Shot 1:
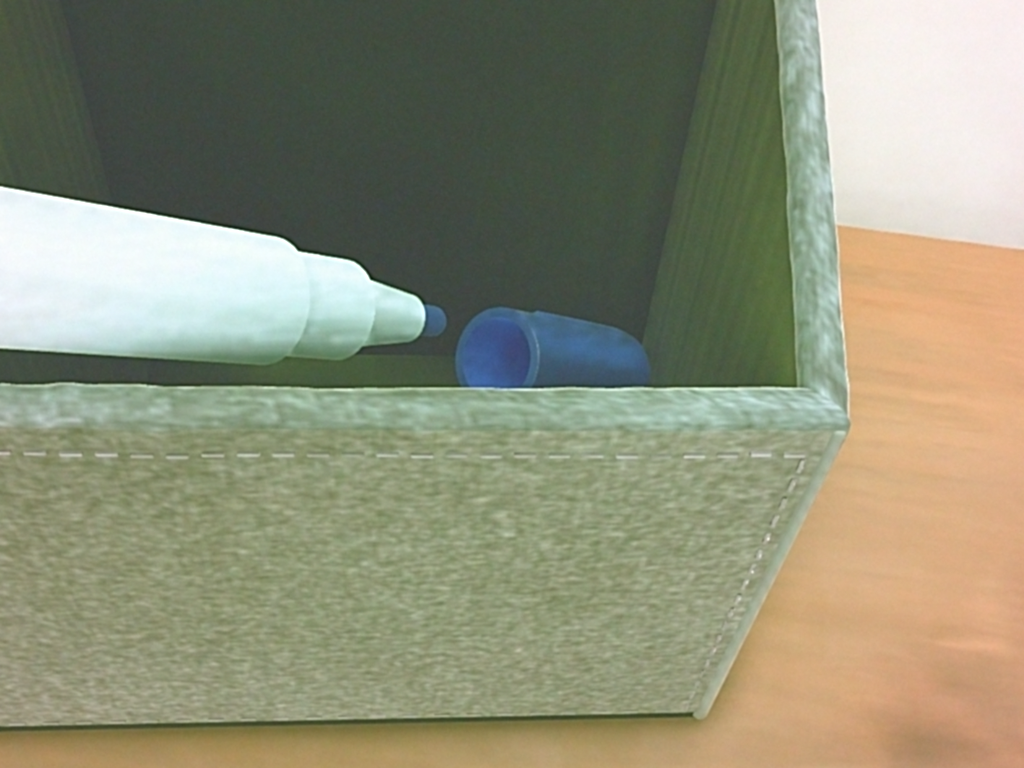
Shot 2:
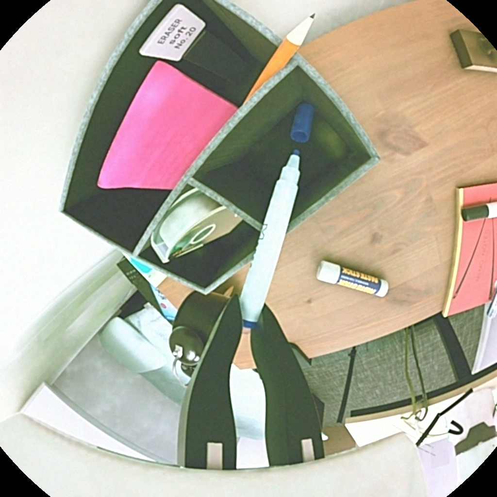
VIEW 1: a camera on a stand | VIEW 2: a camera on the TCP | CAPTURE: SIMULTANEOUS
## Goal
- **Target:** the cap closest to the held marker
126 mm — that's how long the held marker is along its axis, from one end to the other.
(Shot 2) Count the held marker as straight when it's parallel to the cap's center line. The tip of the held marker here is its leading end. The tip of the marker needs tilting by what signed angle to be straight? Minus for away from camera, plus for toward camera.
-2°

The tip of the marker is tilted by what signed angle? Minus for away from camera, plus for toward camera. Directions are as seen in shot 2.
+2°

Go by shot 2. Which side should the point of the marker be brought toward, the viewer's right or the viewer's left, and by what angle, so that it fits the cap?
The viewer's left, 2°

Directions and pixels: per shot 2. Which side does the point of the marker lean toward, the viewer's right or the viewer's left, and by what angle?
The viewer's right, 2°

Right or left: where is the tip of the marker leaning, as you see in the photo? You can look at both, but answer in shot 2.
right

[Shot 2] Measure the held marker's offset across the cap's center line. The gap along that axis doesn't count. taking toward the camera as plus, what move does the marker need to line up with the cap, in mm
-5.3 mm
